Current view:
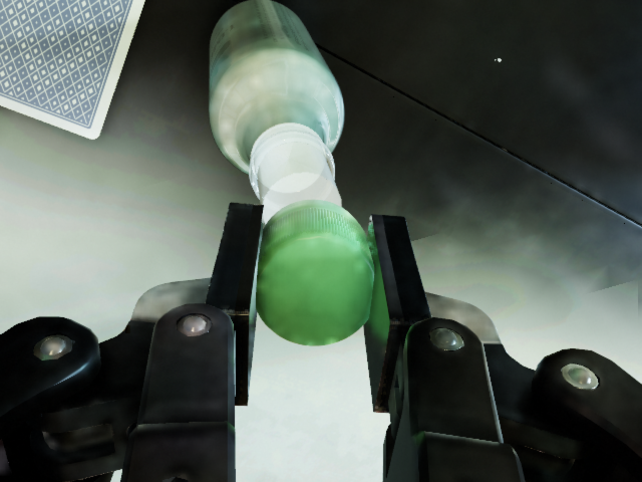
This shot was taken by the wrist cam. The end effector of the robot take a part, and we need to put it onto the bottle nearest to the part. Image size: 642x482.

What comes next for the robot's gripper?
Swing the part's tail end 4° to the right and 13° further from the camera, pivoting on its leading end. Then guide it straight on.
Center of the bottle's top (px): [301, 209]
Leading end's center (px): [312, 251]
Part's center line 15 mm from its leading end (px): [314, 277]
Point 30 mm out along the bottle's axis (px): [318, 274]
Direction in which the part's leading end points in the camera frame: [-0.04, -0.34, 0.94]
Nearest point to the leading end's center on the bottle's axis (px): [312, 251]
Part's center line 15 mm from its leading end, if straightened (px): [322, 289]
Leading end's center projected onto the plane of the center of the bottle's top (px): [301, 208]
